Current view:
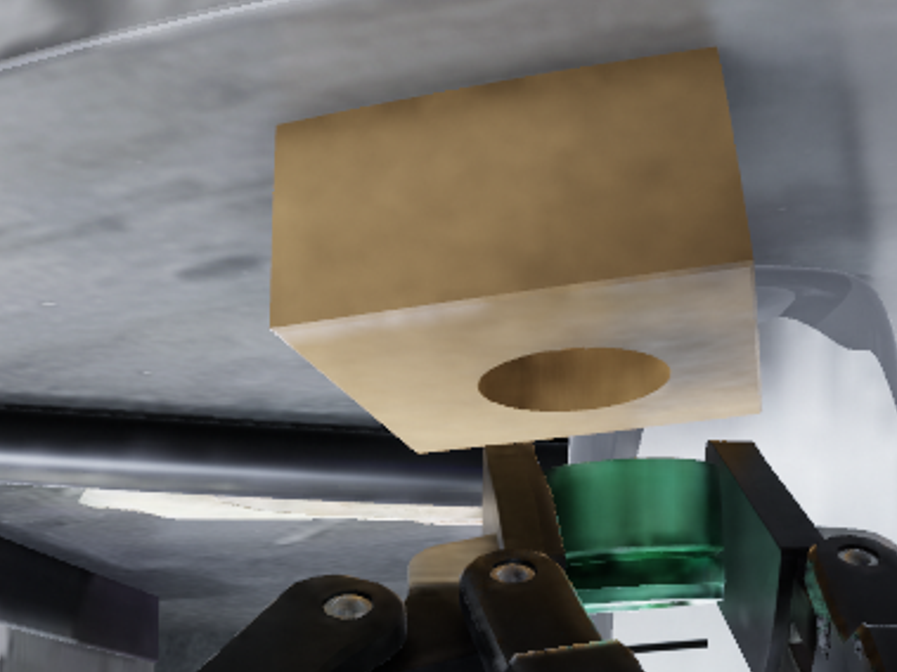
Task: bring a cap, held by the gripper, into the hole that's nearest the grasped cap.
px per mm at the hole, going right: 5.9
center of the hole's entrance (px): (574, 382)
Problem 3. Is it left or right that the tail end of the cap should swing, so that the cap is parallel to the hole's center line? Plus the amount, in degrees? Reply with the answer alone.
right, 1°
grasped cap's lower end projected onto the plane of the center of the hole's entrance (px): (609, 346)
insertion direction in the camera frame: [-0.03, -0.95, 0.33]
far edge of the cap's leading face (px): (619, 490)
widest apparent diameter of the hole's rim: 193 px
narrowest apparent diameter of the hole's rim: 63 px
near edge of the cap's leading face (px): (620, 456)
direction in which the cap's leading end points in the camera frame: [-0.03, -0.97, 0.25]
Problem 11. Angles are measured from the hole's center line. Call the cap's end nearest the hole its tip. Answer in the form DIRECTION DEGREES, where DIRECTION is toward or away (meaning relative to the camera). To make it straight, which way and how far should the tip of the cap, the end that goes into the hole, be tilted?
away 4
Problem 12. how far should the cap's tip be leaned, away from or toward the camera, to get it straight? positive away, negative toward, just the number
+4°
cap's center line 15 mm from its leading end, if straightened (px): (627, 573)
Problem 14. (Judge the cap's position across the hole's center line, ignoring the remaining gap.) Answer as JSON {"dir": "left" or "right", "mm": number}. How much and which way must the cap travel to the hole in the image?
{"dir": "left", "mm": 6.1}
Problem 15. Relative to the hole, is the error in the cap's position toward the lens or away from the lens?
Toward the lens
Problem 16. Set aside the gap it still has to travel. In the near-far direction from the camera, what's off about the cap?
It's too near the camera.
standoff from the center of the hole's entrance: 20.8 mm
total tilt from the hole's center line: 4°
